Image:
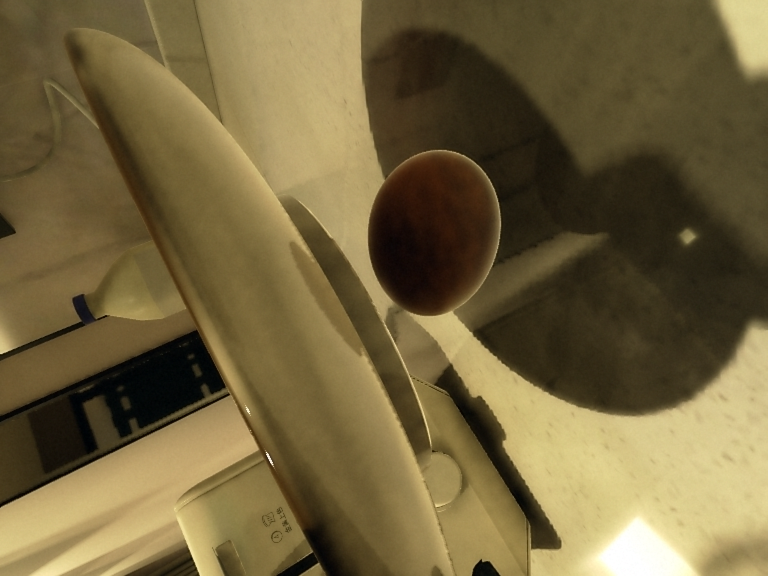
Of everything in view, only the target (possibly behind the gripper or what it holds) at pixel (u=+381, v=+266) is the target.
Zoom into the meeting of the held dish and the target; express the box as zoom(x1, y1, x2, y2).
zoom(160, 176, 560, 576)
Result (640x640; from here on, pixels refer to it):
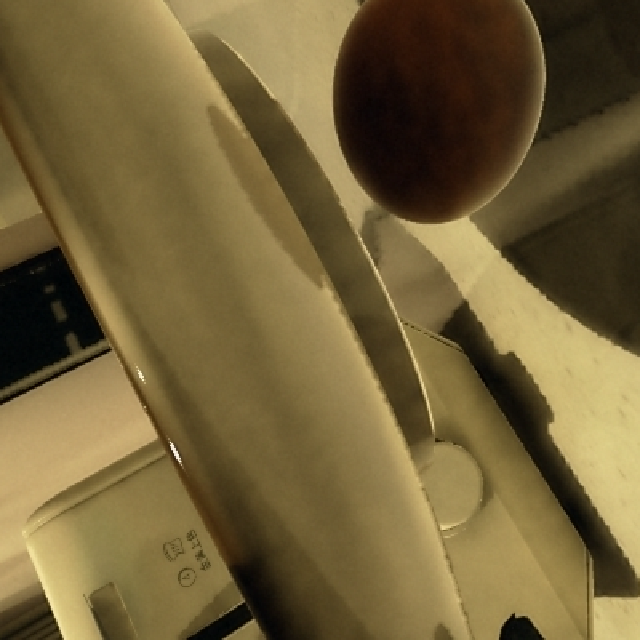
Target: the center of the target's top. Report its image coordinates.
(353, 144)
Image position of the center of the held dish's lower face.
(301, 253)
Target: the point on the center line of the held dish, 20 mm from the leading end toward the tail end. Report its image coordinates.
(202, 305)
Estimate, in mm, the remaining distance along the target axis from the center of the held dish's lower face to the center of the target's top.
20.2 mm
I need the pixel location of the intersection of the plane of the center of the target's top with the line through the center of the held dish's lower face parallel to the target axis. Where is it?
(395, 207)
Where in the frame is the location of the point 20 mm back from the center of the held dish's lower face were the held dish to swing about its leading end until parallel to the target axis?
(201, 301)
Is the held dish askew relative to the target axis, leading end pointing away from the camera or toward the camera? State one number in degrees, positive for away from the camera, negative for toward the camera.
-1
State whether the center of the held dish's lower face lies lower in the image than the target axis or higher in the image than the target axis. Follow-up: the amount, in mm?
14.5 mm lower
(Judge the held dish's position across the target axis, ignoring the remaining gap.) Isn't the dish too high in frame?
No
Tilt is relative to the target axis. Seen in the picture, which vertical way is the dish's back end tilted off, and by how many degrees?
Down, 2°
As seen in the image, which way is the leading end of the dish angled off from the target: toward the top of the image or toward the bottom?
top
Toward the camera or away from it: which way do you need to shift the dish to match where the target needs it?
Away
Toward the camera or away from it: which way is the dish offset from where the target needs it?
Toward
